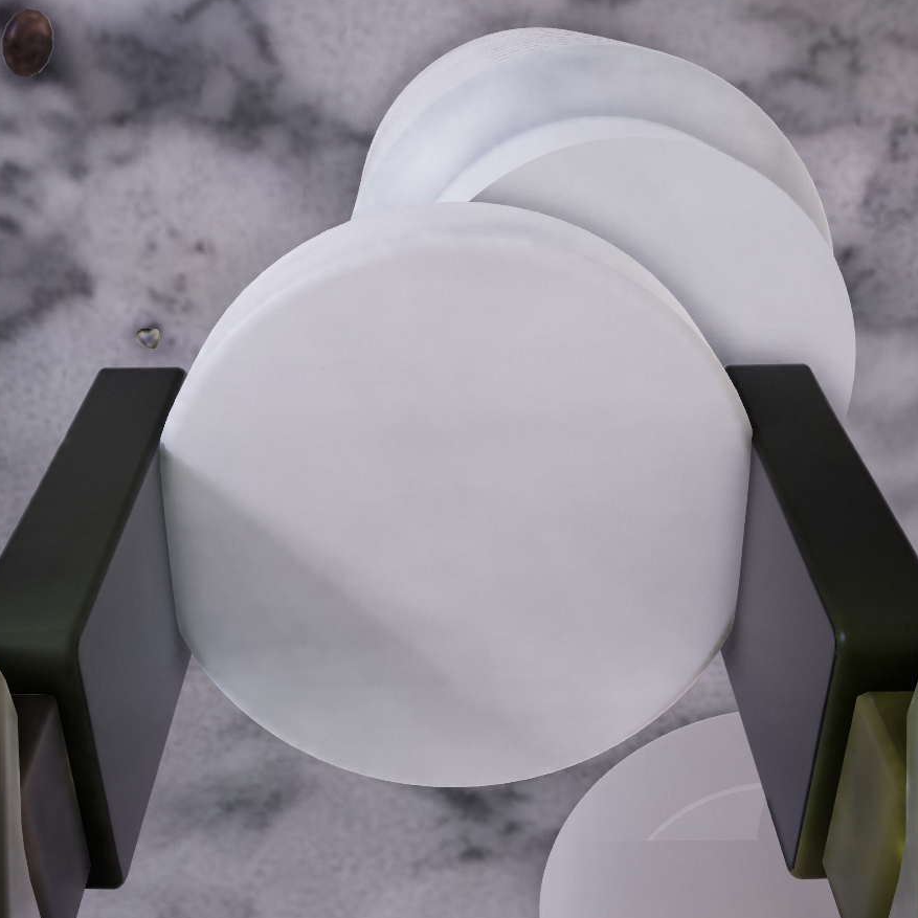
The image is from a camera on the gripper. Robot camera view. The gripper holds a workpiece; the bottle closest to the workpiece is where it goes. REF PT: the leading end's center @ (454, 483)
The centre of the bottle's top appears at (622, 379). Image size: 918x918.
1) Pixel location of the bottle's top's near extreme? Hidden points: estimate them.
(562, 145)
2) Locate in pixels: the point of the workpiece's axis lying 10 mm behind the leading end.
(457, 537)
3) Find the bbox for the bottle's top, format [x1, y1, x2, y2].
[387, 134, 857, 592]
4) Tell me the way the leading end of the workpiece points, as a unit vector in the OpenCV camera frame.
[-0.01, -0.43, 0.90]
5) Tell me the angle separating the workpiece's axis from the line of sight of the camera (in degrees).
24°
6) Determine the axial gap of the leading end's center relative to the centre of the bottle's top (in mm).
7.2 mm
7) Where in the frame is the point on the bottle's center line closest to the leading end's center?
(635, 404)
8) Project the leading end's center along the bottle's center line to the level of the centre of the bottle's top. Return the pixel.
(452, 453)
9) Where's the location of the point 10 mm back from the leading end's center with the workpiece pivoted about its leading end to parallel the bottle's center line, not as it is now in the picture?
(458, 530)
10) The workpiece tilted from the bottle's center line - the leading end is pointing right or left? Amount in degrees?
right, 1°
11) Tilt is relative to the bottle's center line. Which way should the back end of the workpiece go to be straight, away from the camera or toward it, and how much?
Toward the camera, 3 degrees.
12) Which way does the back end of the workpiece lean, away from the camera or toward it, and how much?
Away from the camera, 3 degrees.
